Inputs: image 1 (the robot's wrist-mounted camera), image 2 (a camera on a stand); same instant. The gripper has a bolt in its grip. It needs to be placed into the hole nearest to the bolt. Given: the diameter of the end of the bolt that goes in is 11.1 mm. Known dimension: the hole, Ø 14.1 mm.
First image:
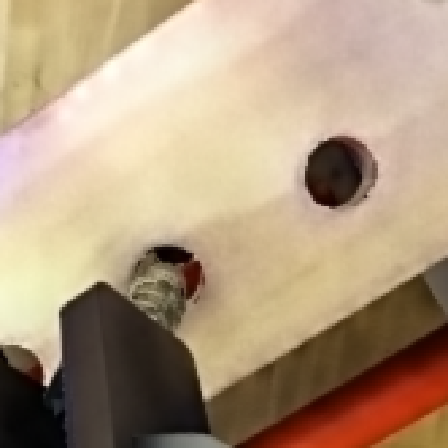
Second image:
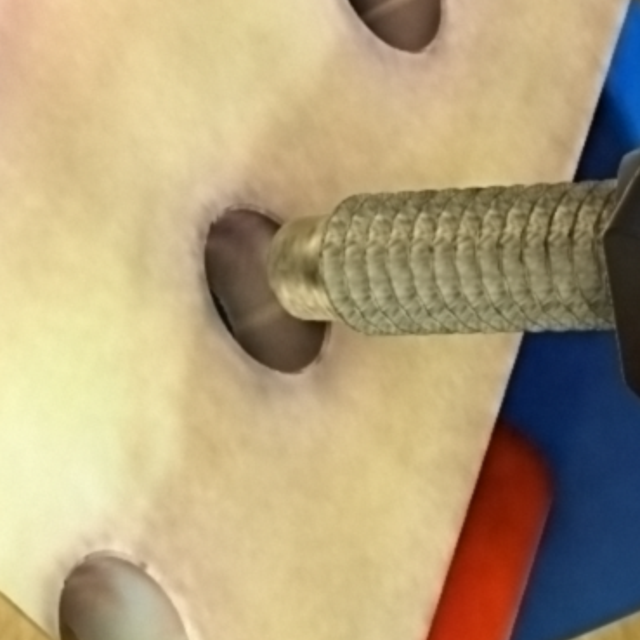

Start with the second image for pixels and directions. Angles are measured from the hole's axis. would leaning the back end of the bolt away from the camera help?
yes
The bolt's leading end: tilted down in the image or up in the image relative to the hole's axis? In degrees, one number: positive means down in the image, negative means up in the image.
-16
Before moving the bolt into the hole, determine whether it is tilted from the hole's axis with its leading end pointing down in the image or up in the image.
Up
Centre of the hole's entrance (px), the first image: (168, 280)
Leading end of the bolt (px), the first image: (165, 280)
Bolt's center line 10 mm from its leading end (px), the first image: (156, 300)
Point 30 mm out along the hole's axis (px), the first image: (168, 297)
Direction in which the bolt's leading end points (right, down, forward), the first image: [0.21, -0.49, 0.85]
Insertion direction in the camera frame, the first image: [0.04, -0.22, 0.97]
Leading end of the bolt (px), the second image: (299, 268)
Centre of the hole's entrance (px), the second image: (268, 288)
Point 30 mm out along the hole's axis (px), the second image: (543, 151)
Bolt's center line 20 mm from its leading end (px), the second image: (478, 259)
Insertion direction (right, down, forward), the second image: [-0.72, 0.32, 0.62]
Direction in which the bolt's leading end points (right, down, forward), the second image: [-0.70, -0.01, 0.71]
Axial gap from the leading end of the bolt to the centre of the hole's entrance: 4 mm
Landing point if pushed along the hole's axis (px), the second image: (262, 286)
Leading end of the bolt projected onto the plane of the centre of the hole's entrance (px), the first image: (166, 278)
